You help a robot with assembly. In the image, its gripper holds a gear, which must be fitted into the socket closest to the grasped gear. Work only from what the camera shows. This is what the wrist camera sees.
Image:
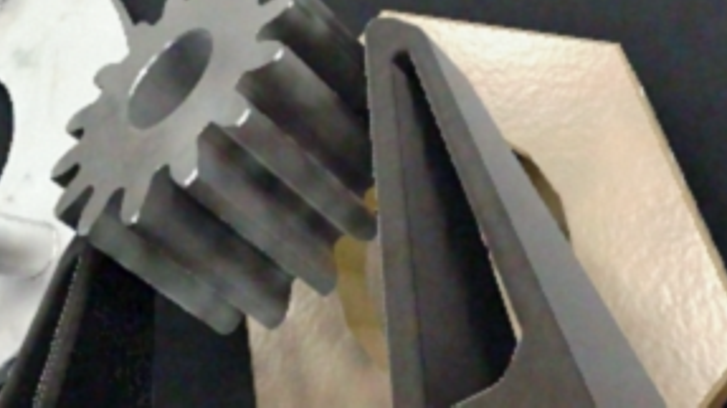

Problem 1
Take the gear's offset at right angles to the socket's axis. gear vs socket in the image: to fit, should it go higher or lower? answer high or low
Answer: low

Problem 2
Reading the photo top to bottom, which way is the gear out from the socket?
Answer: Toward the top
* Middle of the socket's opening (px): (445, 250)
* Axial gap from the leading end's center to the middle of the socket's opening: 43.3 mm

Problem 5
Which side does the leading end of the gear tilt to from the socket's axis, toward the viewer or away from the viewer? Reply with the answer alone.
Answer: Toward

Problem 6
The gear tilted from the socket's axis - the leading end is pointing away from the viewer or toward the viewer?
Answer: Toward
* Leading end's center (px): (289, 180)

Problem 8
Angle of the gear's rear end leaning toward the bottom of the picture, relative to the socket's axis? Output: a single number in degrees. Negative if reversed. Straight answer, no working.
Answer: -14.0
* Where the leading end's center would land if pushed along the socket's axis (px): (400, 225)
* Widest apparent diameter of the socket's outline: 278 px
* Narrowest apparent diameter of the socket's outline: 240 px

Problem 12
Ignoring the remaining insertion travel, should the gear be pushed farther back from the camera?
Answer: No.

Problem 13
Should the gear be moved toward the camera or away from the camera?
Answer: toward the camera
